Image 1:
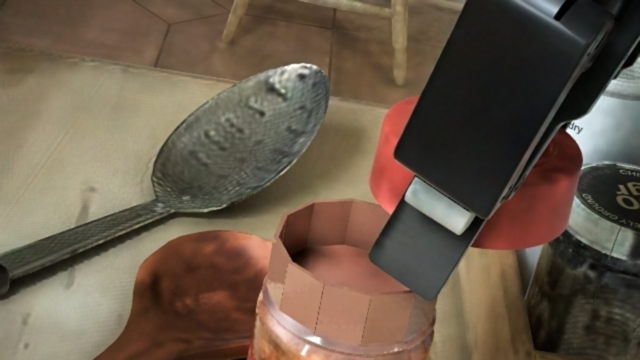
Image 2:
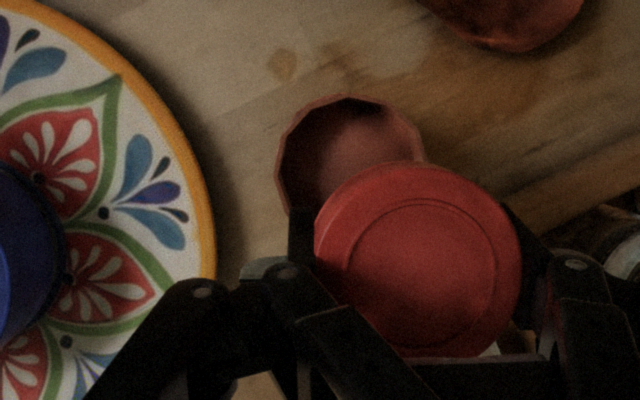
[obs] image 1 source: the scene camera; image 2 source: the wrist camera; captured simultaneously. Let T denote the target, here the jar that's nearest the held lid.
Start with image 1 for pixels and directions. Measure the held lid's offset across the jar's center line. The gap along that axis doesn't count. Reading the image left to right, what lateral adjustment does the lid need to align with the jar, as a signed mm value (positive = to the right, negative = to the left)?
-26 mm
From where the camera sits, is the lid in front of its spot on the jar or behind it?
behind
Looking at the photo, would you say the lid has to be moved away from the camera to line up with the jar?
No
